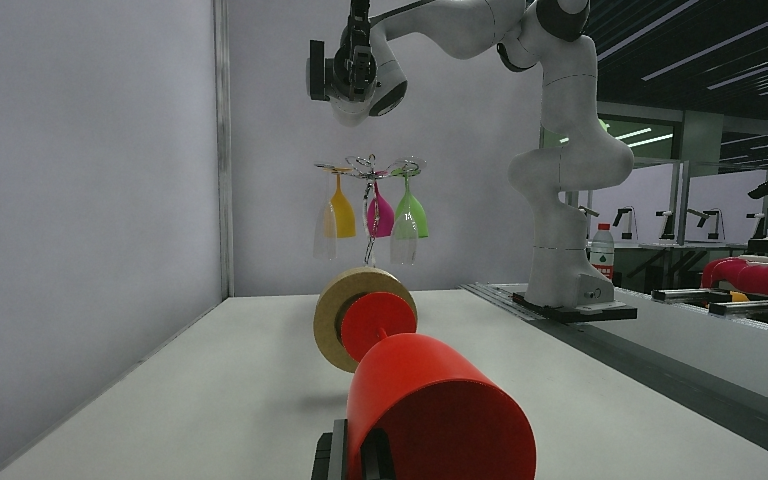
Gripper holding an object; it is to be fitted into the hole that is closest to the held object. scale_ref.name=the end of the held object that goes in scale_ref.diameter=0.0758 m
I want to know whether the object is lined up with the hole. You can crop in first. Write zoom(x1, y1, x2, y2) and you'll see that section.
zoom(270, 170, 580, 480)
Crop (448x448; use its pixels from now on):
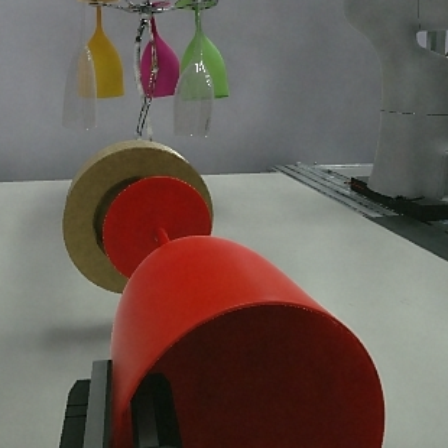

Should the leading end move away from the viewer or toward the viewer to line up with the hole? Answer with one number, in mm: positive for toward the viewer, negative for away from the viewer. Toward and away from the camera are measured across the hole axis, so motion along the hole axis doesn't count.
-10

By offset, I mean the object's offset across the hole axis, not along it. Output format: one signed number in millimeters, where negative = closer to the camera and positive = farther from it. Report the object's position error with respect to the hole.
-10

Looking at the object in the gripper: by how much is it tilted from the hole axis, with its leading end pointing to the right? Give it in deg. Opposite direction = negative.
-1

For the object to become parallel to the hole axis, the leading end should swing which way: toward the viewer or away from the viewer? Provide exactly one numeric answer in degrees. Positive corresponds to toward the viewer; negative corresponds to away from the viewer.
1
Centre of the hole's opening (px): (140, 222)
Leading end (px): (158, 230)
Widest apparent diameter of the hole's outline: 96 px
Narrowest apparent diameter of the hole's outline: 89 px
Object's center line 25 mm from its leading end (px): (164, 244)
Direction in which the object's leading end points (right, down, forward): [-0.19, -0.05, 0.98]
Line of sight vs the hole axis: 22 deg

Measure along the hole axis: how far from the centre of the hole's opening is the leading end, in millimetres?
Hard to tell at this size: about 28 to 63 mm. A closer look would settle it.
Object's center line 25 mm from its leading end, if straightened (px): (164, 245)
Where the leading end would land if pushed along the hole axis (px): (147, 206)
